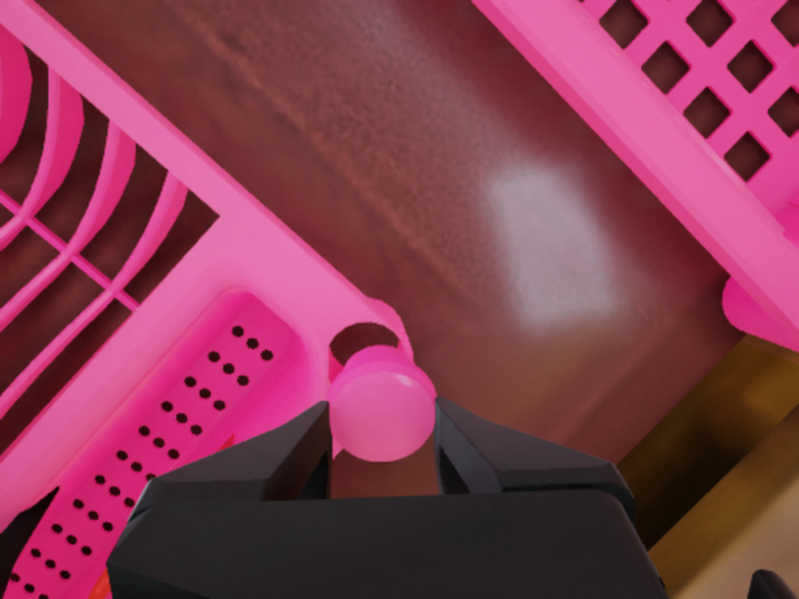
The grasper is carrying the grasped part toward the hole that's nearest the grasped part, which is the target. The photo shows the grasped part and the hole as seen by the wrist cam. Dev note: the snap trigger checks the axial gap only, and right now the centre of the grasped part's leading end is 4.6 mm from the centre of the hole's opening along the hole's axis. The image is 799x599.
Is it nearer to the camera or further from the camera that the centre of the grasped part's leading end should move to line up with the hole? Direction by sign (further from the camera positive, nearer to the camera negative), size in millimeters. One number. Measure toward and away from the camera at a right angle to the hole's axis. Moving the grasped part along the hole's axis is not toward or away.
-4.5
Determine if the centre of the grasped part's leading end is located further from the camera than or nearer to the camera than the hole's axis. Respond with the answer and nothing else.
further
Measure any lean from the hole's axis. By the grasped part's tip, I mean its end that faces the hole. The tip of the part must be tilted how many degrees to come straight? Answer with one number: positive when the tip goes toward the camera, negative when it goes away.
-12.3°
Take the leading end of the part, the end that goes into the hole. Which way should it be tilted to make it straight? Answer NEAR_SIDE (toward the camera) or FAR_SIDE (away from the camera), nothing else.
FAR_SIDE
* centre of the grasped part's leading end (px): (380, 380)
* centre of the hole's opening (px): (365, 361)
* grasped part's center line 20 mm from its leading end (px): (382, 418)
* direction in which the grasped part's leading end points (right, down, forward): [-0.06, -0.38, 0.92]
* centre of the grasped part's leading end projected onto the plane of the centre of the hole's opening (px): (379, 375)
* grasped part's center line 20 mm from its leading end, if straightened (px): (383, 402)
